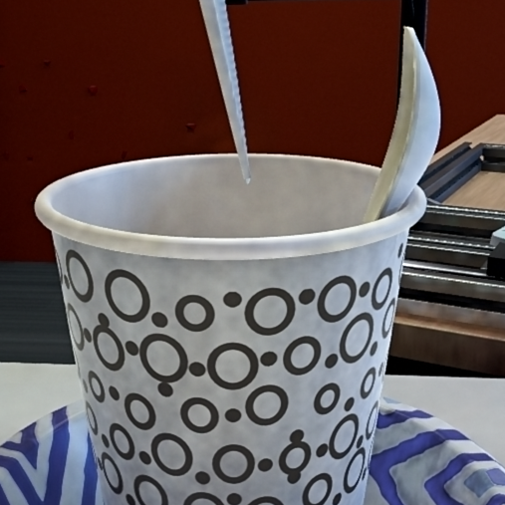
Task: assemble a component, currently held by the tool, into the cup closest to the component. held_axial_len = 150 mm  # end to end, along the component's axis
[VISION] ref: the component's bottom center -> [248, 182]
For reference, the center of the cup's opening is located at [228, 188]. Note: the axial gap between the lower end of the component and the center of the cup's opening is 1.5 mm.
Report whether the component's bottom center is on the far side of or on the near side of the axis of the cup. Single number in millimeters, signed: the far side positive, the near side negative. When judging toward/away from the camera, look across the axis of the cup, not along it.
0

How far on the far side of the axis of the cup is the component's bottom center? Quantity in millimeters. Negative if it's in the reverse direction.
0

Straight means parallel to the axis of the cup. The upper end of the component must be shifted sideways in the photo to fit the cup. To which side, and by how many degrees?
Right, 12°

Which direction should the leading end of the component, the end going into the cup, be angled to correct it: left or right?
left

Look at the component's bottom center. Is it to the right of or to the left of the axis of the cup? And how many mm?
5 mm right
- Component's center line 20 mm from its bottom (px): [229, 97]
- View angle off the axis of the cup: 77°
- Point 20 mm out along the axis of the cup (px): [227, 102]
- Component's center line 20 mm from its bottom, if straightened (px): [248, 95]
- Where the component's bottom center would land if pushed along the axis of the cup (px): [249, 188]
